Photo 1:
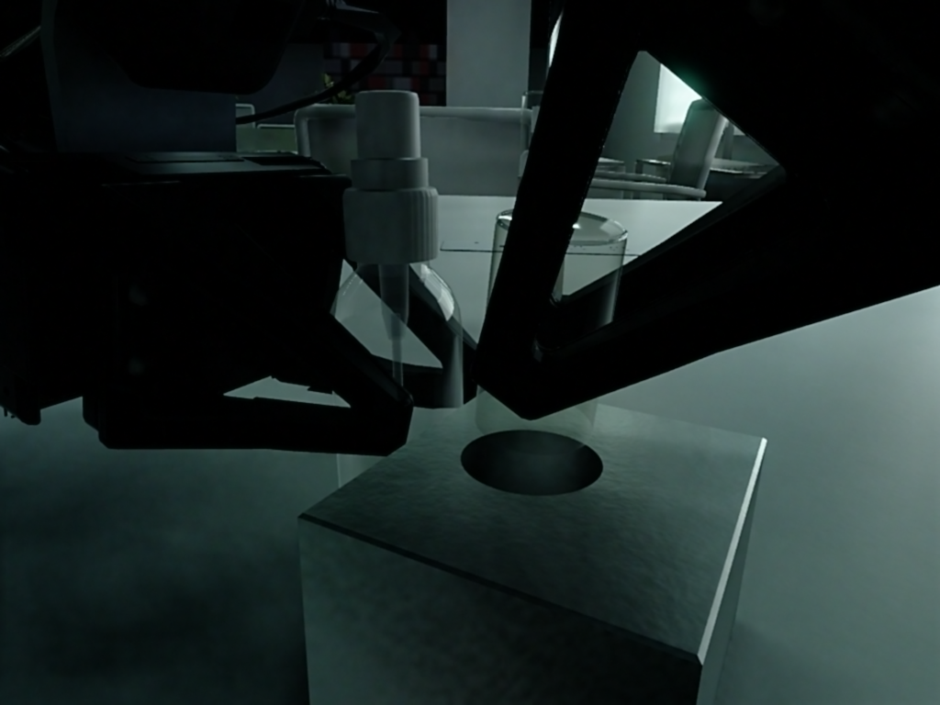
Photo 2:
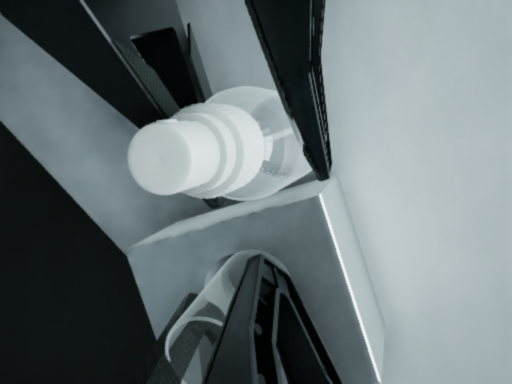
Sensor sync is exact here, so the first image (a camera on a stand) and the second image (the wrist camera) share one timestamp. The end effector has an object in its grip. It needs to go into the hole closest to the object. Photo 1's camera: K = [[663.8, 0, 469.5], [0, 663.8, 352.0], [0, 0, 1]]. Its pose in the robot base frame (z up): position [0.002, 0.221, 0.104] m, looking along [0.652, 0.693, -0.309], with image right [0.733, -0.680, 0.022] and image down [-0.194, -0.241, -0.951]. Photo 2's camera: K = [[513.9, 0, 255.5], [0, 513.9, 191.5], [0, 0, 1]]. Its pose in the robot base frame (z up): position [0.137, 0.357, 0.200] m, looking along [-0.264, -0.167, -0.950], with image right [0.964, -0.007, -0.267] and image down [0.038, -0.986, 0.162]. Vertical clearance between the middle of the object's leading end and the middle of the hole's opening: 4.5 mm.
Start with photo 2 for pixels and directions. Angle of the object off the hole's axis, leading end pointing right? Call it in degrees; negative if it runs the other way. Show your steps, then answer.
Leading end at (256, 284)
30 mm back along its center line: (222, 336)
If it were straight, that would be at (225, 322)
The difference has a component of 4.2 px left
At about 3.64 px/mm, that's 4.2 / 3.64 = 1.2 mm
Its tail end leans asin(1.2 / 30) = 2° that way, so its leading end points right
So: 2
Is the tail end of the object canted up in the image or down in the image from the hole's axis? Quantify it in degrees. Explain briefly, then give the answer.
Leading end at (256, 284)
30 mm back along its center line: (222, 336)
If it were straight, that would be at (225, 322)
The difference has a component of 14.4 px down in the image
At about 3.59 px/mm, that's 14.4 / 3.59 = 4.0 mm
Its tail end leans asin(4.0 / 30) = 8° that way, so its leading end points up in the image
So: down, 8°
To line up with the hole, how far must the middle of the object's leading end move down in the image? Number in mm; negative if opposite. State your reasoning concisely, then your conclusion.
Leading end at (256, 284), hole at (242, 293)
Gap along the axis ≈ 4.5 mm
Pushed straight in, it lands at (260, 279)
Its miss has a component of 15.3 px up in the image
Scale that way ≈ 2.92 px/mm
Offset = 15.3 / 2.92 = 5.2 mm
So: 5.2
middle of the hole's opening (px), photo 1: (531, 459)
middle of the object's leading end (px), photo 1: (533, 421)
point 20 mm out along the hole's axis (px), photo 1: (536, 360)
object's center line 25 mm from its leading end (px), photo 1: (549, 305)
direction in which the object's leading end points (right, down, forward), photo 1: [-0.08, 0.90, 0.42]
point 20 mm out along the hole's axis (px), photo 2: (222, 317)
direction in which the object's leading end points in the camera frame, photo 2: [0.30, -0.29, 0.91]
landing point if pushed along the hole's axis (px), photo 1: (531, 441)
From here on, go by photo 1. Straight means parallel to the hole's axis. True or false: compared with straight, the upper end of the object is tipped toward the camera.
True
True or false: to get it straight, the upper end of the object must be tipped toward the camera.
False
